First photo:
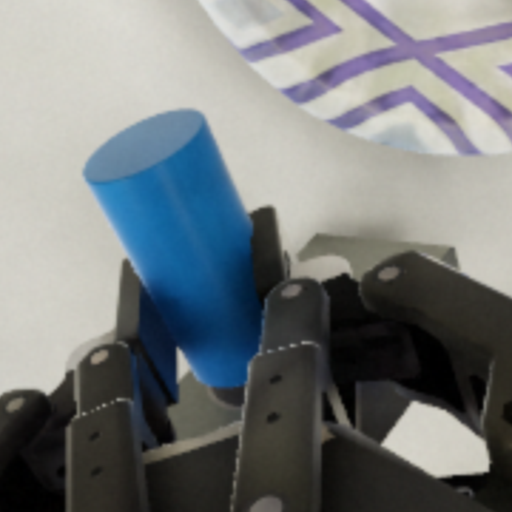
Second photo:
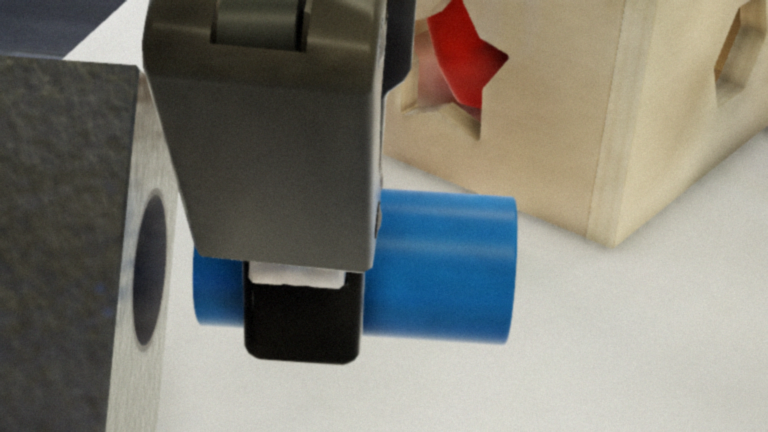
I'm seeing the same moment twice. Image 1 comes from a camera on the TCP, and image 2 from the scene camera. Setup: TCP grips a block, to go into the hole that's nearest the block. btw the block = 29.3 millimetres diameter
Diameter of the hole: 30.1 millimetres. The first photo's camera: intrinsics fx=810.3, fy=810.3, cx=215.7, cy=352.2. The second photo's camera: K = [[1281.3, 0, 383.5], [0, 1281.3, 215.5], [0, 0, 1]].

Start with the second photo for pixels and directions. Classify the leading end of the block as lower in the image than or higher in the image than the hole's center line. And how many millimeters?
Higher, 4 mm

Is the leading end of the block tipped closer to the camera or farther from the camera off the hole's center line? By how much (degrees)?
0 degrees

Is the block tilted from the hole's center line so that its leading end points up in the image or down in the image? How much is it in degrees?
Down, 1 degree

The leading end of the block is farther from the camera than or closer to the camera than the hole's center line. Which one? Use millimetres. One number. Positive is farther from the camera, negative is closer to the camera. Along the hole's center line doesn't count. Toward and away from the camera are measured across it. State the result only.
-2

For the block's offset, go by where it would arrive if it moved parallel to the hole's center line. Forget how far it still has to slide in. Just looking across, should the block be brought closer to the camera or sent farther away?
farther away

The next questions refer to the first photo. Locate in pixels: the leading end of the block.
(244, 348)

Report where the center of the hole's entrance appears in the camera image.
(262, 366)

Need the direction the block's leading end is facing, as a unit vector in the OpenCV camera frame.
[0.39, 0.73, 0.57]

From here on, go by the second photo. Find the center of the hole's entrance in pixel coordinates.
(150, 270)

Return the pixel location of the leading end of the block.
(205, 251)

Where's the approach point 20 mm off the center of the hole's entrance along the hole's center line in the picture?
(250, 277)

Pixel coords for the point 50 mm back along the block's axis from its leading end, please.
(459, 267)

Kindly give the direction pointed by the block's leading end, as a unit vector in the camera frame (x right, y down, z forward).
[-1.00, -0.06, 0.02]

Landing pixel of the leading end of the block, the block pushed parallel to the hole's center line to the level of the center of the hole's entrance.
(150, 247)

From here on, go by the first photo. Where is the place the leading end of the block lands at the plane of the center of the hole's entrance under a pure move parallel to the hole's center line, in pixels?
(259, 378)

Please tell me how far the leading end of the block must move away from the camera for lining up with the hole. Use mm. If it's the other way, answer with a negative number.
+5
